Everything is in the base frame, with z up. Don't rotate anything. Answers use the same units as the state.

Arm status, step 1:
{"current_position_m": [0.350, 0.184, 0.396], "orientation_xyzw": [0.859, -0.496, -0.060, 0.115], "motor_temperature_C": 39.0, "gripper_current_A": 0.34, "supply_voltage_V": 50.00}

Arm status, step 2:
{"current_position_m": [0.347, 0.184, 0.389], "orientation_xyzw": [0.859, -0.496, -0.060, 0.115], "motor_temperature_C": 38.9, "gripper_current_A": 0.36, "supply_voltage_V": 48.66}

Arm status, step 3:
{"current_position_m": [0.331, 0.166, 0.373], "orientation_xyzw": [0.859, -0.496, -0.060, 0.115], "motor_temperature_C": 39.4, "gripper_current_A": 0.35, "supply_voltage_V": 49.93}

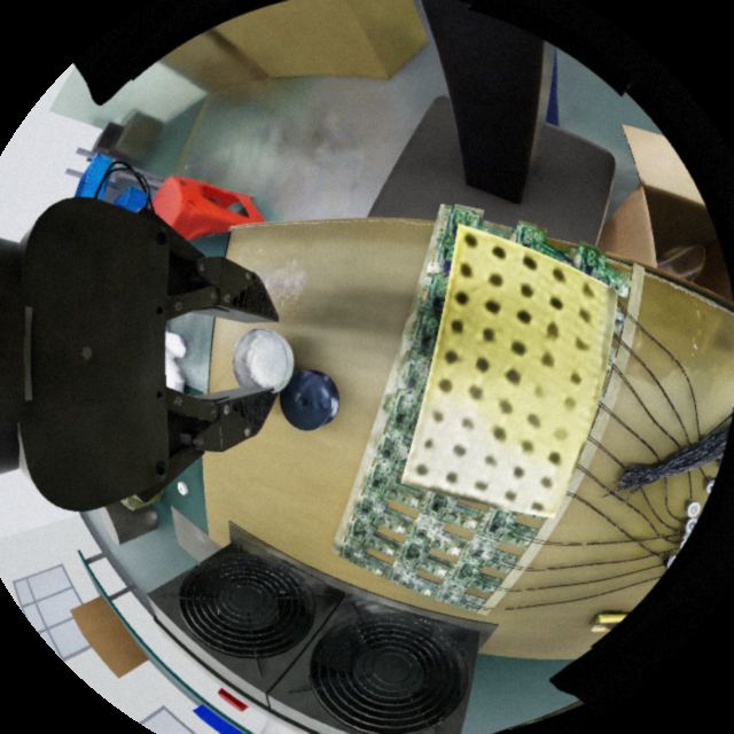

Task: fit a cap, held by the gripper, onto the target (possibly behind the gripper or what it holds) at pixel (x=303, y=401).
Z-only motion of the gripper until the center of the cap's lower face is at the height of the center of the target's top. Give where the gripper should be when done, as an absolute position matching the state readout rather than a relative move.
[0.331, 0.166, 0.367]

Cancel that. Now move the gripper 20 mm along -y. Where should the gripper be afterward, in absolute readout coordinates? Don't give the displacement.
[0.331, 0.146, 0.373]
